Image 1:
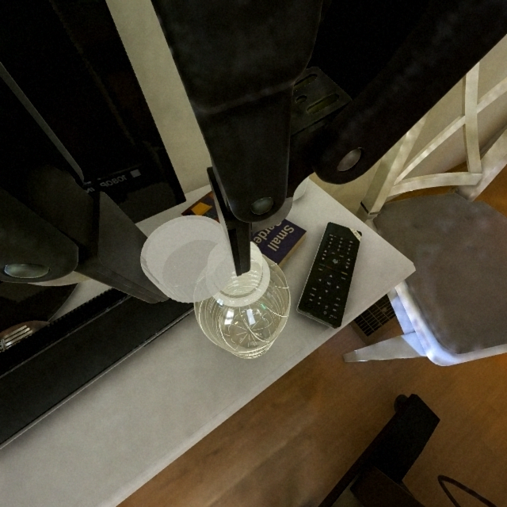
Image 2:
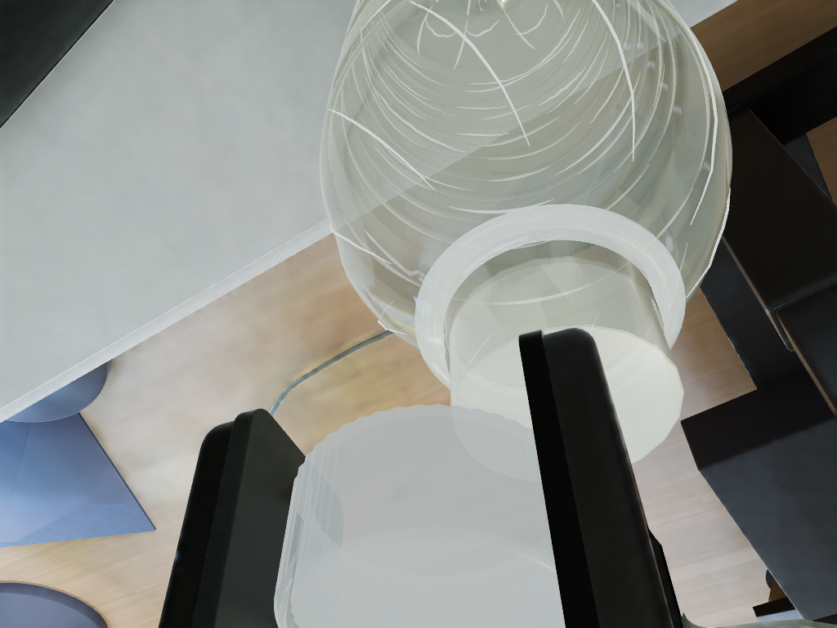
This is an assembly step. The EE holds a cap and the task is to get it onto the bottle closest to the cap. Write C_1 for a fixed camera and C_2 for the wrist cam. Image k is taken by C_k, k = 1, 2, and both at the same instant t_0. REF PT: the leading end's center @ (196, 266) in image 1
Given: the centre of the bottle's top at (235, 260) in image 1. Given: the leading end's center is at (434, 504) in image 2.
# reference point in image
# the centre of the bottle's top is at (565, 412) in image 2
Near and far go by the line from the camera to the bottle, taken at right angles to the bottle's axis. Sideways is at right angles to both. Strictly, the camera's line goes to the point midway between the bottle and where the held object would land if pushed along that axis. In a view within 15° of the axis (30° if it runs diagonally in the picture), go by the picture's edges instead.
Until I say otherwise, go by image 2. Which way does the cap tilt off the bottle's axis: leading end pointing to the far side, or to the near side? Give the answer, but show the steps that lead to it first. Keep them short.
If it were straight, the cap would be seen about 54° from end-on
It's seen about 52° from end-on
Its rear end leans 54 - 52 = 2° to the near side, so its leading end points to the far side
=> far side
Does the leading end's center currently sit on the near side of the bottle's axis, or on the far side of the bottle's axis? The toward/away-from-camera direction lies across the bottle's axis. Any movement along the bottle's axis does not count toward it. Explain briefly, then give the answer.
Image 2: leading end at (434, 504), bottle at (565, 412)
Image 1: leading end at (196, 266), bottle at (235, 260)
Let g be the gap along the axis, d the offset away from image 2's camera, and s the offset to the right in image 2
s ≈ -14.4 mm
In image 2 it looks 7.0 mm out along the axis: 0.75 g + 0.66 d + 0.08 s = 7.0
In image 1 it looks 0.7 mm out along the axis: 0.5 g - 0.86 d - 0.09 s = 0.7
Solving: g = 6.8 mm, d = 4.6 mm
=> far side
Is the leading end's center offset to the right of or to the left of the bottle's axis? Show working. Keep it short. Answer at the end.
Leading end at (434, 504), bottle at (565, 412)
Gap along the axis ≈ 6.8 mm
Pushed straight on, it lands at (434, 452)
Its miss has a component of 134.8 px left
Scale that way ≈ 9.35 px/mm
Offset = 134.8 / 9.35 = 14.4 mm
=> left
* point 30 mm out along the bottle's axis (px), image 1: (224, 209)
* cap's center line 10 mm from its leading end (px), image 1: (188, 251)
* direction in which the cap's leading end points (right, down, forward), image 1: [0.03, 0.55, 0.83]
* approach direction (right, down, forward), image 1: [0.02, 0.52, 0.85]
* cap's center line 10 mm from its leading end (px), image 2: (434, 593)
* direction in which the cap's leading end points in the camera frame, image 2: [0.02, -0.61, 0.80]
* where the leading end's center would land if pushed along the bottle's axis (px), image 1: (201, 273)
